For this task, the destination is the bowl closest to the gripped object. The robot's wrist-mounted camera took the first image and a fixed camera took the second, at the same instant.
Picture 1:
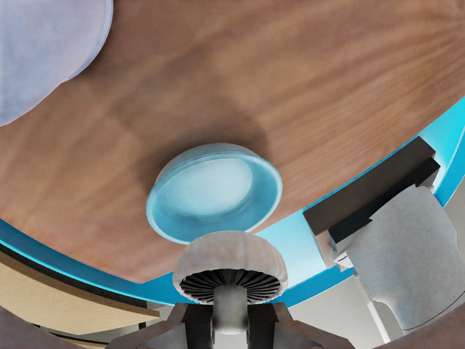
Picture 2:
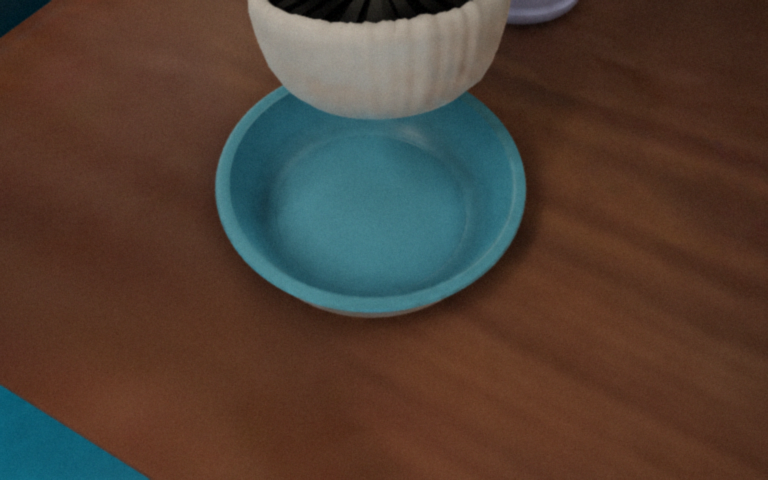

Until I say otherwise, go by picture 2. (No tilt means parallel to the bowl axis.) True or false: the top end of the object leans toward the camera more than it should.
False

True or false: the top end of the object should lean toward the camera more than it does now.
True

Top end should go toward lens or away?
toward

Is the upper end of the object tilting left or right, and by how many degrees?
Left, 5 degrees

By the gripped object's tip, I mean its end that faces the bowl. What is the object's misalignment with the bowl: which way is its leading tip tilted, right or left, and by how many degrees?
Right, 5 degrees

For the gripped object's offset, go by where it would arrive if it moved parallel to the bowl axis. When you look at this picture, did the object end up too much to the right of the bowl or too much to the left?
right

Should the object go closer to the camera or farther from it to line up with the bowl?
Closer

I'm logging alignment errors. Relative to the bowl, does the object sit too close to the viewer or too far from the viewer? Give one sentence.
It sits too far from the viewer.
